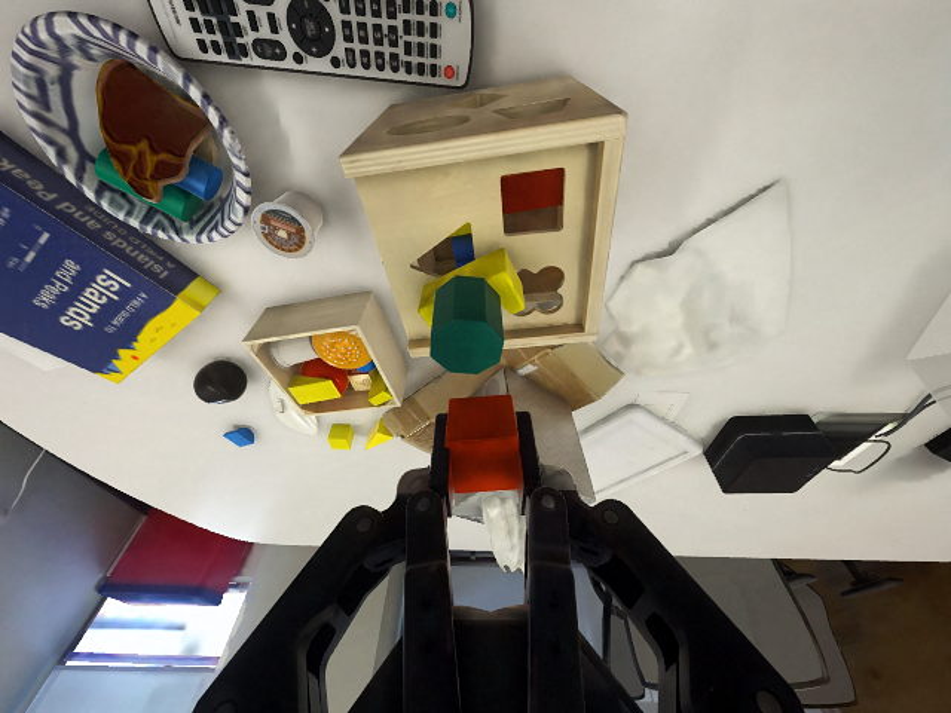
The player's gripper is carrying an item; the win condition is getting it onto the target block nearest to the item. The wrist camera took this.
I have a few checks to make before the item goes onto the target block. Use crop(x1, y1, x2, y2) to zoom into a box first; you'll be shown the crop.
crop(340, 240, 620, 520)
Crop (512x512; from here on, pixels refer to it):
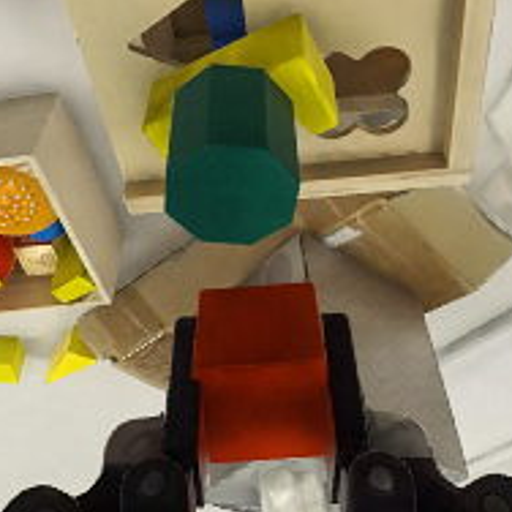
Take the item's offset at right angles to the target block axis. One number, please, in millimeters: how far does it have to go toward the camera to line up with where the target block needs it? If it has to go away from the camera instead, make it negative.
+13 mm
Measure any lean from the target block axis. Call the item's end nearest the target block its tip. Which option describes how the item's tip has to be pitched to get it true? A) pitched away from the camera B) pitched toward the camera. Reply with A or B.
B
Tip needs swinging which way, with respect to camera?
Toward the camera.
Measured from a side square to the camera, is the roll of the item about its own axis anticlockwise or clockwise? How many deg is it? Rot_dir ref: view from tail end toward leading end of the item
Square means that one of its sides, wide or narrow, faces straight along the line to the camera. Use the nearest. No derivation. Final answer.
Anticlockwise, 3°
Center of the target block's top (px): (231, 199)
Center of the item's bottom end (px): (261, 330)
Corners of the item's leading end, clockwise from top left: (198, 288), (314, 279), (318, 369), (213, 377)
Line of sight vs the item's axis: 41°
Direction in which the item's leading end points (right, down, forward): [-0.01, -0.50, 0.86]
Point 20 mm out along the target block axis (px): (229, 251)
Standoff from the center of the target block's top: 35 mm
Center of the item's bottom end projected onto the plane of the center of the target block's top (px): (260, 232)
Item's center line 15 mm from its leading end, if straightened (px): (261, 381)
